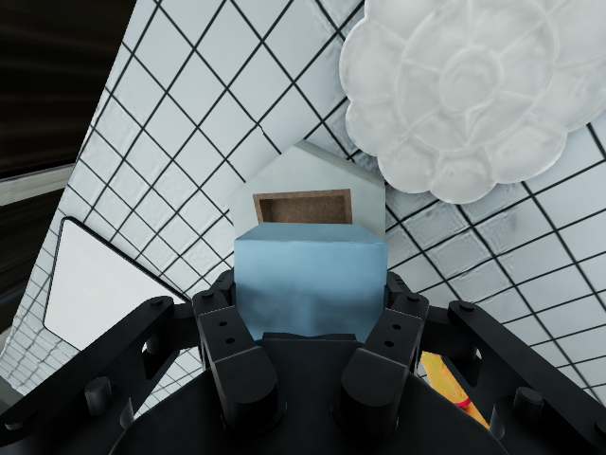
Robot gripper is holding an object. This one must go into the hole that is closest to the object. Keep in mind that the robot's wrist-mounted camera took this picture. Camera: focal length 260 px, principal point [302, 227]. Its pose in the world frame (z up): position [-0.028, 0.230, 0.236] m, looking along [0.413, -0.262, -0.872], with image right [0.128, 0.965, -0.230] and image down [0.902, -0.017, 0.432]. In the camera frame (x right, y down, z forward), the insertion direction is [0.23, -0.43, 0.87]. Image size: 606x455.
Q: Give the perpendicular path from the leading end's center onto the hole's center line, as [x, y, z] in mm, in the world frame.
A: [-6.3, -12.3, 0.0]
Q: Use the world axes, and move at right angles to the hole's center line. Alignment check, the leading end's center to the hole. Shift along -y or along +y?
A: -y
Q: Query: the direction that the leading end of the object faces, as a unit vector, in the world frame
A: [0.29, -0.23, -0.93]
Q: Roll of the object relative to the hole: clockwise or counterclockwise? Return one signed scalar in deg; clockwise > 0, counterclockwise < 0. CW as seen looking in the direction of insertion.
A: 6
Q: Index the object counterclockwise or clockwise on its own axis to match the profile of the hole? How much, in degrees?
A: Counterclockwise, 6°
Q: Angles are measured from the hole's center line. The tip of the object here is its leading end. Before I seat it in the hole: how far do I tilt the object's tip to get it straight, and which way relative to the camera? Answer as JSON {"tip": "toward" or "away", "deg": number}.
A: {"tip": "toward", "deg": 21}
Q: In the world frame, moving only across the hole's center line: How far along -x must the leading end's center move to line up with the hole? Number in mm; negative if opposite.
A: 6
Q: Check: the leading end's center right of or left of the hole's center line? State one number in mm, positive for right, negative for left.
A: 14
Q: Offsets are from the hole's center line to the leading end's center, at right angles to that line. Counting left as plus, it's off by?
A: -14 mm
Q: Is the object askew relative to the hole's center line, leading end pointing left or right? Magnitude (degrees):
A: Left, 5°
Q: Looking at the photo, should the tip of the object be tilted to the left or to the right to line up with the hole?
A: To the right.
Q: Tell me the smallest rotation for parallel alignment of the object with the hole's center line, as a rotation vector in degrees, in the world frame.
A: [14, 17, 0]
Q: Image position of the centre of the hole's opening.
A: [305, 236]
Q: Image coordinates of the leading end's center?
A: [309, 270]
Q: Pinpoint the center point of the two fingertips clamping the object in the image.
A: [309, 276]
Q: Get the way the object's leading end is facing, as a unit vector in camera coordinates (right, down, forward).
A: [0.02, -0.13, 0.99]
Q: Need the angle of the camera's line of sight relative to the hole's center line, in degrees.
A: 31°
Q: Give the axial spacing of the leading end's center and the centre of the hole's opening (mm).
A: 42 mm
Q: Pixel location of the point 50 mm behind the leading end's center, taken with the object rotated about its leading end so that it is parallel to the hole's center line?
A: [291, 320]
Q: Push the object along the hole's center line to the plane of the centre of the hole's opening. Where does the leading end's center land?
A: [319, 242]
